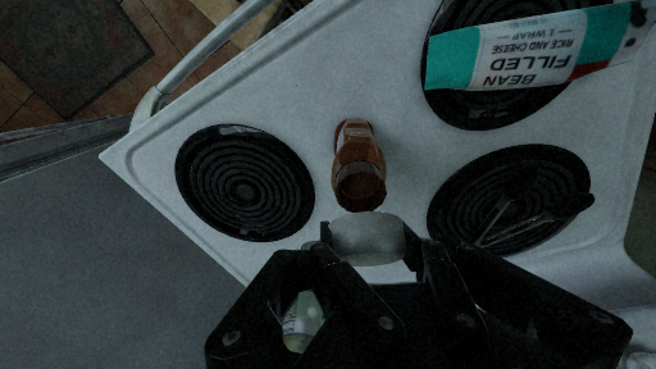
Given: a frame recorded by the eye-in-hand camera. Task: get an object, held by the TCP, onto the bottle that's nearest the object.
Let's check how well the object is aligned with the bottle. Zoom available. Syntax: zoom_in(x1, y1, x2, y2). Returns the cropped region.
zoom_in(270, 120, 440, 290)
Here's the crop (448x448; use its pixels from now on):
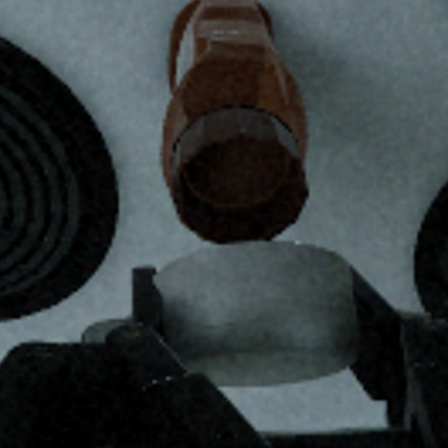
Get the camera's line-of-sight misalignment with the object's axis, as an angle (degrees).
70°
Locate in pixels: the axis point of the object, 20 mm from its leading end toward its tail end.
[257, 354]
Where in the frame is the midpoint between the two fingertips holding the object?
[237, 288]
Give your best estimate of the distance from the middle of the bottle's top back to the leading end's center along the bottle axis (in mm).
44 mm
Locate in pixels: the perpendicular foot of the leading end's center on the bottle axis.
[250, 281]
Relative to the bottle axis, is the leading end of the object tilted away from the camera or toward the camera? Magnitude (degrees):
Toward, 27°
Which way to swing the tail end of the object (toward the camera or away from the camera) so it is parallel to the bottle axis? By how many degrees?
Toward, 27°
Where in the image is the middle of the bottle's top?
[239, 194]
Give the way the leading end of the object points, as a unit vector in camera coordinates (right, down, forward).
[-0.02, -0.84, 0.53]
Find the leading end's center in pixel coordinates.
[248, 280]
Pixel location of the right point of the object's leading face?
[349, 272]
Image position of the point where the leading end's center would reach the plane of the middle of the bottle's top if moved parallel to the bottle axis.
[237, 193]
